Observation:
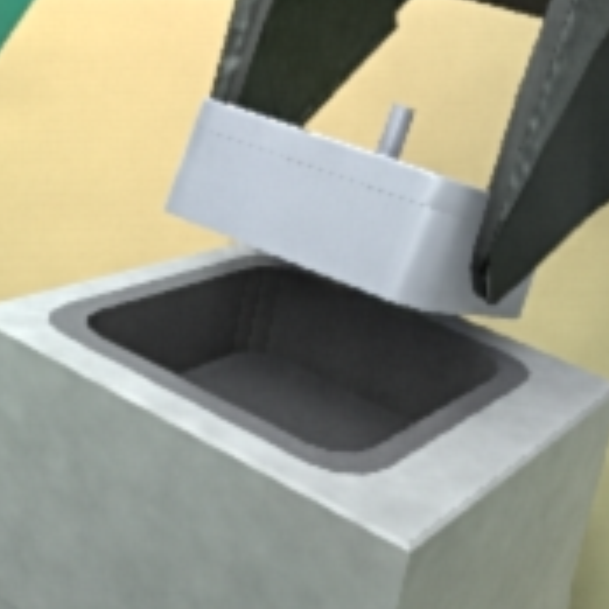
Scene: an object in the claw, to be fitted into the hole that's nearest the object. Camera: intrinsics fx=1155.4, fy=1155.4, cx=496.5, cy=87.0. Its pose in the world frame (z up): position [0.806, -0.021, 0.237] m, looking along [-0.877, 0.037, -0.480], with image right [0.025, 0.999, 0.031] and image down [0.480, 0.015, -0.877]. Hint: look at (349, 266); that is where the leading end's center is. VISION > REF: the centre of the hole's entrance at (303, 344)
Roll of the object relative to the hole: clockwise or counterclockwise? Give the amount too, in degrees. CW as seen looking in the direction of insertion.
0.7° counterclockwise

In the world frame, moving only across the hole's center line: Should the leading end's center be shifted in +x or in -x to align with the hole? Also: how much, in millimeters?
15.0 mm +x

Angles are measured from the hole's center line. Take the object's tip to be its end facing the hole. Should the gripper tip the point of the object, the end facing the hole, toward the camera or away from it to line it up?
Away from it

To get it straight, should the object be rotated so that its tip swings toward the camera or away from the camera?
Away from the camera

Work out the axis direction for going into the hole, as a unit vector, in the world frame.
[0.31, -0.21, -0.93]

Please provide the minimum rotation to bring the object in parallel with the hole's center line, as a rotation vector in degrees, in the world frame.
[7, 14, -1]

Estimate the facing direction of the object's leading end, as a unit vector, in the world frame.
[0.53, -0.31, -0.79]

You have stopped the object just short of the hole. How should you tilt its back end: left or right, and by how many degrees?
Left, 6.6°

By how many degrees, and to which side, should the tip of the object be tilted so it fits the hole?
6.6° to the right

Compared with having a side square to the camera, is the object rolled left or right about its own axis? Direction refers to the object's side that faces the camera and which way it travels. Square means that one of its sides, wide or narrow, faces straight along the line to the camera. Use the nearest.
left

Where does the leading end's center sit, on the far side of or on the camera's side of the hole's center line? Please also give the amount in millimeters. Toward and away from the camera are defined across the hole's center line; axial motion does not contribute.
16.0 mm to the far side

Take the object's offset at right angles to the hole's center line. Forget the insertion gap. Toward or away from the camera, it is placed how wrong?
Too far away from the camera
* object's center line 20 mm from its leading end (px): (384, 162)
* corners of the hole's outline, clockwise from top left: (66, 318), (272, 260), (513, 366), (346, 463)
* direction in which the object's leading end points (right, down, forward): [-0.32, 0.94, -0.09]
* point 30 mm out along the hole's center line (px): (339, 178)
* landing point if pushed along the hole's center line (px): (338, 314)
